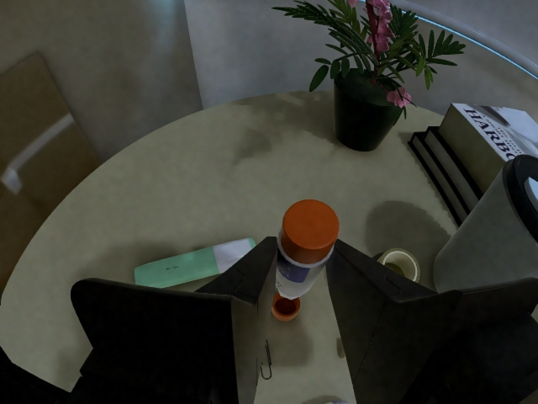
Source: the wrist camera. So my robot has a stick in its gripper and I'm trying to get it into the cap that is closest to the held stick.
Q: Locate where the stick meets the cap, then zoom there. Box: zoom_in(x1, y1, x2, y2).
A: zoom_in(230, 230, 360, 360)
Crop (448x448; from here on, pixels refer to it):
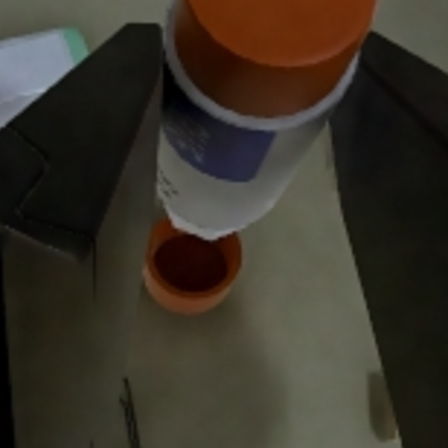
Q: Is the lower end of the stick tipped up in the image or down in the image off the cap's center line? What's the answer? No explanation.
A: Up
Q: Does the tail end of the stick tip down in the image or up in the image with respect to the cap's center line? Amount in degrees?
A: Down, 4°
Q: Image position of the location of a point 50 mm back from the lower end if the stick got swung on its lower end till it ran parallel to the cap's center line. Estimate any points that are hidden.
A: [245, 60]
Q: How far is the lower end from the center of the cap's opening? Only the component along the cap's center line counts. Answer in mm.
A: Hard to tell from nearly end-on: probably 51 to 73 mm. A side view would settle it.
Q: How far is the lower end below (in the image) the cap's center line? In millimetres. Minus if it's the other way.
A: 3
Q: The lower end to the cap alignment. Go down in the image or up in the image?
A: Up
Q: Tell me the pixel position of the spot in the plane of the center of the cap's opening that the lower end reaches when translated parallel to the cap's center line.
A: [188, 267]
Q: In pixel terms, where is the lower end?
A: [209, 191]
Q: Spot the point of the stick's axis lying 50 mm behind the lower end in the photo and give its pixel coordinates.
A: [246, 86]
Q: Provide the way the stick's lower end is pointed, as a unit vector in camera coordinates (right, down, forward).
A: [-0.01, 0.53, 0.85]
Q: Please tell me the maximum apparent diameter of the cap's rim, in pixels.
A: 83 px
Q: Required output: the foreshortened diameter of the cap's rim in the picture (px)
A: 78 px
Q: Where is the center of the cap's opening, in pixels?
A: [193, 253]
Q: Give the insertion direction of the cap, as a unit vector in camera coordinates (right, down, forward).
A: [-0.01, 0.58, 0.81]
